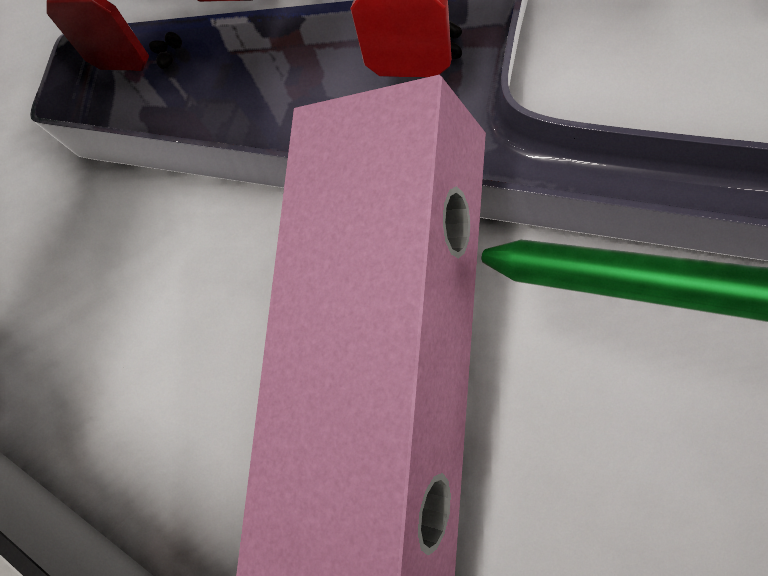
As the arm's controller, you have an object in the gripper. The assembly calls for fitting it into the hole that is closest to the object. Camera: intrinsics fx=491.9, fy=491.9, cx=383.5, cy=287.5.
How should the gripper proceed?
Tilt the object's tail end 9 degrees up in the image, pivoting on its leading end. Move the object 7.8 mm up in the image and 1.6 mm away from the camera. Then guide it straight in.

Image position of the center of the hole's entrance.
(457, 222)

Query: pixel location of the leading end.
(483, 256)

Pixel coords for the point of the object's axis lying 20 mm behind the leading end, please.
(576, 268)

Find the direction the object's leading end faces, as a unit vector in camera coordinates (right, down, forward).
[-0.84, -0.16, 0.52]

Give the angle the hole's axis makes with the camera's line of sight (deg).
67

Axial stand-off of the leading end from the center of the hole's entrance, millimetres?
6.7 mm

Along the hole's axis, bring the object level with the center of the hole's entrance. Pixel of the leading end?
(455, 256)

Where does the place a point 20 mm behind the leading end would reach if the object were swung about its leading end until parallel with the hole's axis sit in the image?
(577, 254)

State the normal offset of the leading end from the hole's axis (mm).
8.0
